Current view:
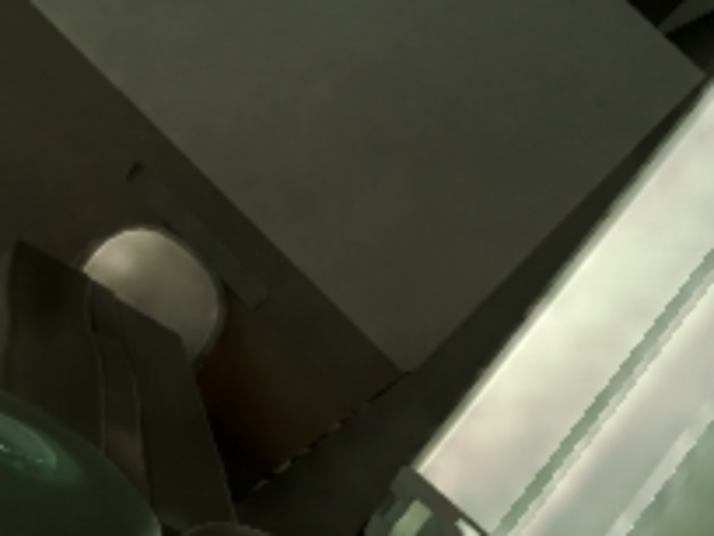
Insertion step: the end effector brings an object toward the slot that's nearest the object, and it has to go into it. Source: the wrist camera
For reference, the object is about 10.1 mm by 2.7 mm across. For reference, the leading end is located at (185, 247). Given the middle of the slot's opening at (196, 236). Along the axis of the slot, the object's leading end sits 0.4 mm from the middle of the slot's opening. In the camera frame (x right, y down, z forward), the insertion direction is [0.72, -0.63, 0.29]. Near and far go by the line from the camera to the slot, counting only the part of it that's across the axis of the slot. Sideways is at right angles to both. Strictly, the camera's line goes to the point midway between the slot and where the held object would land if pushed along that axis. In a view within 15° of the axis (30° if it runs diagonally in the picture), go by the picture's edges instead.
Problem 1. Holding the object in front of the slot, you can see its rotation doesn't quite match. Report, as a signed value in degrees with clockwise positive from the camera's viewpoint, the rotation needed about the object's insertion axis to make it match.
-8 degrees
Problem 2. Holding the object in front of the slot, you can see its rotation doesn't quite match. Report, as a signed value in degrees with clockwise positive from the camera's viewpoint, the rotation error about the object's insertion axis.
+8 degrees
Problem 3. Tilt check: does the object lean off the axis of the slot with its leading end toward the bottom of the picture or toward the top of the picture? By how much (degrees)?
10° up
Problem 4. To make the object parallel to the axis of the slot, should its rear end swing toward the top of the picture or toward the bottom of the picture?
Up
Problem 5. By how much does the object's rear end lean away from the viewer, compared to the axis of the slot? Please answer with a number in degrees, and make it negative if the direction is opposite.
0
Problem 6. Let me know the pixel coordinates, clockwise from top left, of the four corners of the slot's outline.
(136, 158), (272, 294), (255, 312), (124, 180)
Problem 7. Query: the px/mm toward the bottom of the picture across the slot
16.1
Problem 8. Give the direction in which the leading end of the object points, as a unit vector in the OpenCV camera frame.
[0.59, -0.75, 0.30]
